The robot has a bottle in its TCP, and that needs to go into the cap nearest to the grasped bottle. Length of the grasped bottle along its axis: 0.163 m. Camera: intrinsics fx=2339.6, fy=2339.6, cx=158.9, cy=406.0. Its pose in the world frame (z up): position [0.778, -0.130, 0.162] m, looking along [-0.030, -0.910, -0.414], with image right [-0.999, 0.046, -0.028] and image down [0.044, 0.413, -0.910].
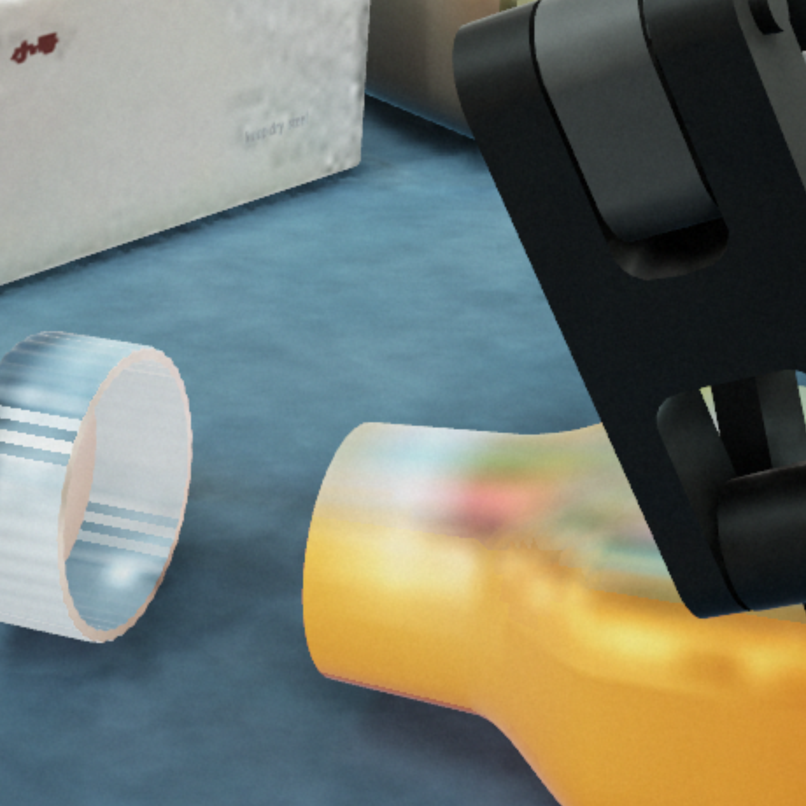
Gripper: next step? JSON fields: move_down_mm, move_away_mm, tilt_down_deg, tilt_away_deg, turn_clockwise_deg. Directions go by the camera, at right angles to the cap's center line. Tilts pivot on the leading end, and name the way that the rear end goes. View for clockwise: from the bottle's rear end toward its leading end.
{"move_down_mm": -1.5, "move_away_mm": 3.3, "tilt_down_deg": 2, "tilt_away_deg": 1, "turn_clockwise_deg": 0}
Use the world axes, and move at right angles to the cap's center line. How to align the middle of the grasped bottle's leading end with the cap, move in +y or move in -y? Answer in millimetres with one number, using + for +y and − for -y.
-3.2
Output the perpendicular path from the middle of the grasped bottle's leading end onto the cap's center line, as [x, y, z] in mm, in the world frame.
[-1.7, -3.2, -0.3]
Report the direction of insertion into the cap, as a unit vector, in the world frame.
[0.88, -0.48, 0.00]
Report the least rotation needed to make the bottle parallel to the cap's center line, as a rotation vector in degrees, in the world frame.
[-1, -2, 0]
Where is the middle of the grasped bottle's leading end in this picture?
(354, 550)
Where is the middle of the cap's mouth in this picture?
(128, 495)
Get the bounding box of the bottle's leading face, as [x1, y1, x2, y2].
[302, 422, 401, 679]
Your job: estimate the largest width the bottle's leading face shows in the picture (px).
260
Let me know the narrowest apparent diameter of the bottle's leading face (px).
91
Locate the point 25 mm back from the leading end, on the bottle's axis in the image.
(543, 581)
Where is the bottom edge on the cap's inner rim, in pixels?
(102, 632)
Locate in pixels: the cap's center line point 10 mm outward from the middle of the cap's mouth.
(195, 508)
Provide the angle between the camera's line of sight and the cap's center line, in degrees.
65
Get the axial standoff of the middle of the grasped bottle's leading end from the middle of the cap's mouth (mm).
34.0
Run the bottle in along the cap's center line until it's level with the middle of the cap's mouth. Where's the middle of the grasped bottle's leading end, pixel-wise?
(116, 504)
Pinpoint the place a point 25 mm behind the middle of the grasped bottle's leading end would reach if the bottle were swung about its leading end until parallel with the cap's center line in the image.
(543, 587)
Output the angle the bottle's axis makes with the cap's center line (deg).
2
